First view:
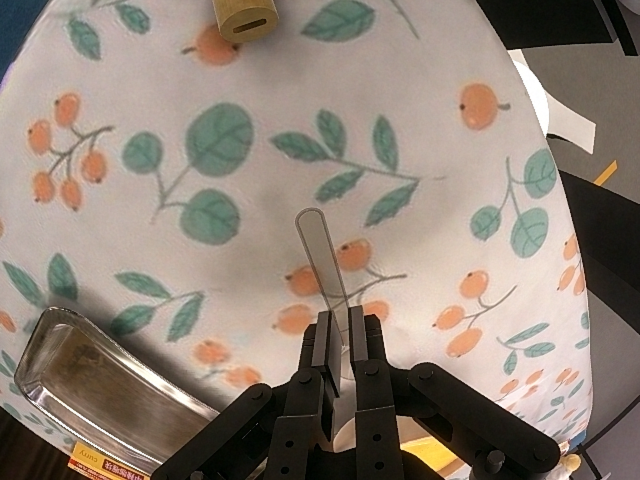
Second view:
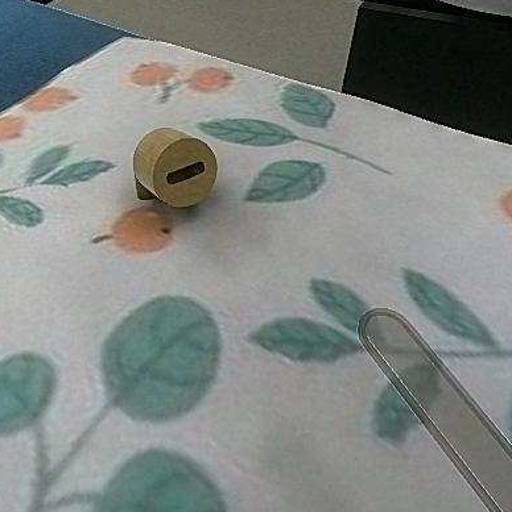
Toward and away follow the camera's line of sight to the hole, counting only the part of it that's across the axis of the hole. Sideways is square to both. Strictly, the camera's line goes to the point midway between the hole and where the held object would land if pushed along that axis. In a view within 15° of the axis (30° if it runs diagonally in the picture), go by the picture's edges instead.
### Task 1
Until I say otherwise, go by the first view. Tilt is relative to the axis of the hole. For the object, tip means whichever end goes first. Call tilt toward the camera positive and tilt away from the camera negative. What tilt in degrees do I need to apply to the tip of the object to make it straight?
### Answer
-33.1°
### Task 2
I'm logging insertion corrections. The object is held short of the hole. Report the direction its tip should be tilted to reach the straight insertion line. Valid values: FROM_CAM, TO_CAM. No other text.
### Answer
FROM_CAM
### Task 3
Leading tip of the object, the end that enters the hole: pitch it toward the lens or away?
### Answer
Away
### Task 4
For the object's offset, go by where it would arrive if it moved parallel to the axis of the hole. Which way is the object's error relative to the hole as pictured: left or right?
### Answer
Right
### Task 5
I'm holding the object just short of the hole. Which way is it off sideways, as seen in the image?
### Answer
Right.
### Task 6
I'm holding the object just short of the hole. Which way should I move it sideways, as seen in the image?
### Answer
Left.
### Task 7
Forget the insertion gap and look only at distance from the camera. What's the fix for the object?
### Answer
Move it toward the camera.
